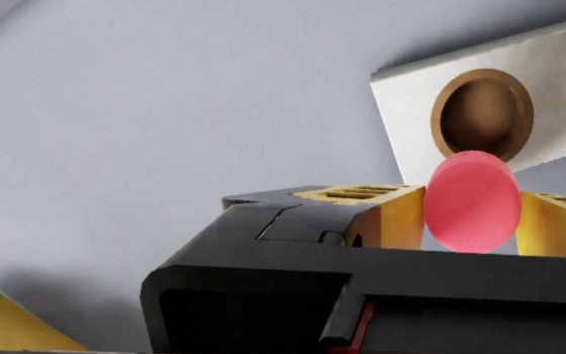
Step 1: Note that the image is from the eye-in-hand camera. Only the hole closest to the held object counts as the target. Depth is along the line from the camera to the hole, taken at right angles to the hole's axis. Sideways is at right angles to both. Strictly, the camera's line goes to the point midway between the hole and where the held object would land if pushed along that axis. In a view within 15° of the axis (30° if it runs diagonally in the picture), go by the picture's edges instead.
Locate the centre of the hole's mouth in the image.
(483, 121)
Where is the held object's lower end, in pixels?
(472, 193)
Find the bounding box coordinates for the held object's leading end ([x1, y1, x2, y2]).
[428, 150, 517, 234]
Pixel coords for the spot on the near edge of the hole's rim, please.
(463, 84)
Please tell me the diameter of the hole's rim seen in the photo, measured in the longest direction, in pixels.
87 px
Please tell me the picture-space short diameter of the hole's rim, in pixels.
81 px
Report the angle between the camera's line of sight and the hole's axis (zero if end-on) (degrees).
22 degrees
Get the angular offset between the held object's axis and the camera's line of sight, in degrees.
20 degrees
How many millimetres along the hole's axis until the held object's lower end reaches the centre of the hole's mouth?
16.0 mm
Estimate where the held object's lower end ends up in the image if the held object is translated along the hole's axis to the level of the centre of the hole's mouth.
(464, 174)
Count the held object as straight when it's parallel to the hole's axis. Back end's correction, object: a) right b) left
a
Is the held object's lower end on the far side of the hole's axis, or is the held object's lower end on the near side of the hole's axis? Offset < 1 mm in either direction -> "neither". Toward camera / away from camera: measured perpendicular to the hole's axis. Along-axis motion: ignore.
Far side
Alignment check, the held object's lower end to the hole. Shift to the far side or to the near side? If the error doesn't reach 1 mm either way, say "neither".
Near side
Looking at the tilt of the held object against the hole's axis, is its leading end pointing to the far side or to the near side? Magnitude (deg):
Far side, 12 degrees
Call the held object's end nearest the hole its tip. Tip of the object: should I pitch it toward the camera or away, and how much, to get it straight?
Toward, 12°
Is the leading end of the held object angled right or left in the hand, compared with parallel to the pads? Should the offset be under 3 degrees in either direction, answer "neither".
neither
